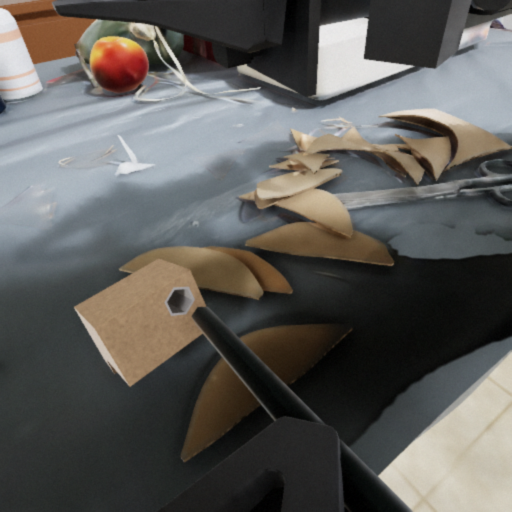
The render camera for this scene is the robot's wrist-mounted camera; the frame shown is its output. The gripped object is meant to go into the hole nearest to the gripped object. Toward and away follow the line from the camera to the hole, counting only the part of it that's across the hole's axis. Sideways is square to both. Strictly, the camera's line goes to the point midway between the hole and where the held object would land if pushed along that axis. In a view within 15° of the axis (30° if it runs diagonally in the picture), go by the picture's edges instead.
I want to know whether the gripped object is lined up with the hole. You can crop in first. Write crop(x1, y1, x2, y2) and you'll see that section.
crop(130, 250, 260, 380)
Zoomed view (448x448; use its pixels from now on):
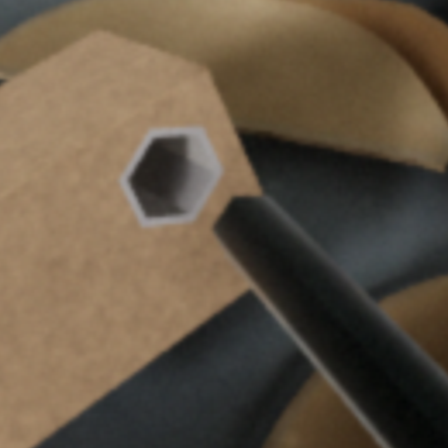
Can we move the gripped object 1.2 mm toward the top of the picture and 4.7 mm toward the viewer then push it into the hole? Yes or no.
No. Swing the gripped object's rear end 9 deg toward the top of the picture and 7 deg away from the viewer, pivoting on its leading end. Then make that move, and guide it straight in.
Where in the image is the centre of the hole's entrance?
(172, 176)
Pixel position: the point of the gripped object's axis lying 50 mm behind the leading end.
(425, 422)
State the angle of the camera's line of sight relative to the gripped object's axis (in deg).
29 deg
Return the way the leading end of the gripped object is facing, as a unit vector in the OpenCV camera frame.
[-0.45, -0.22, 0.87]
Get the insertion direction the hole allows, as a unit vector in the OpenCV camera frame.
[-0.61, -0.14, 0.78]
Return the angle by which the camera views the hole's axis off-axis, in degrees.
30 deg
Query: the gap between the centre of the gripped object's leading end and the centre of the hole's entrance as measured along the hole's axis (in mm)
13.0 mm
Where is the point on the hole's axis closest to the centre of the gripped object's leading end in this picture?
(221, 201)
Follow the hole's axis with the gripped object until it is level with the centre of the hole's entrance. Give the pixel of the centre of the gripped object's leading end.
(195, 198)
